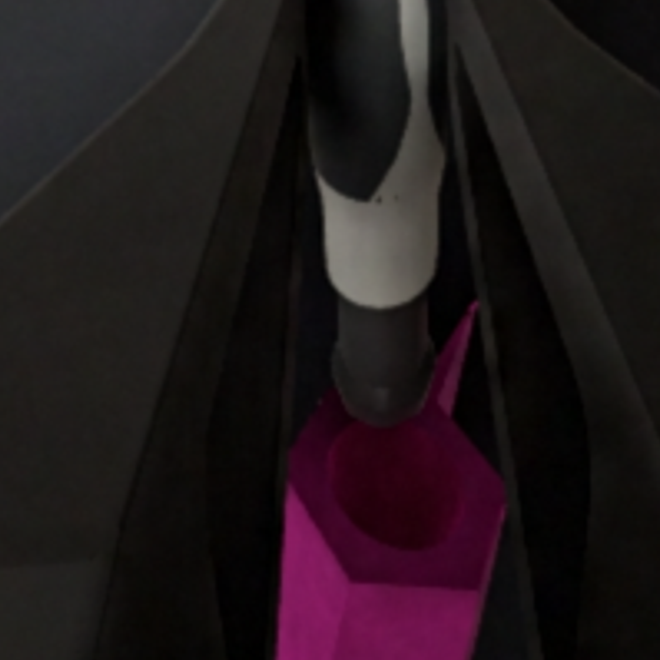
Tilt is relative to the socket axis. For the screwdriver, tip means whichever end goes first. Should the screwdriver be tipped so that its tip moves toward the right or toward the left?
Its tip should move toward the left.
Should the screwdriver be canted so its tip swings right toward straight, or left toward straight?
Left
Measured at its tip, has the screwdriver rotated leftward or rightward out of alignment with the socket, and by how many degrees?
Rightward, 11°
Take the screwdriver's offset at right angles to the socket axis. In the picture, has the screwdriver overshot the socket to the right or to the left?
It has overshot to the left.
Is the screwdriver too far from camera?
Yes
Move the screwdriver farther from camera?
No
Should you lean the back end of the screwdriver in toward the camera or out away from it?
away
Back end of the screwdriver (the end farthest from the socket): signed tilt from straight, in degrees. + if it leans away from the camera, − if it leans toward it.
-15°
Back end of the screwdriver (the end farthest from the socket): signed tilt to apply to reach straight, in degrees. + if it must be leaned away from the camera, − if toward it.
15°
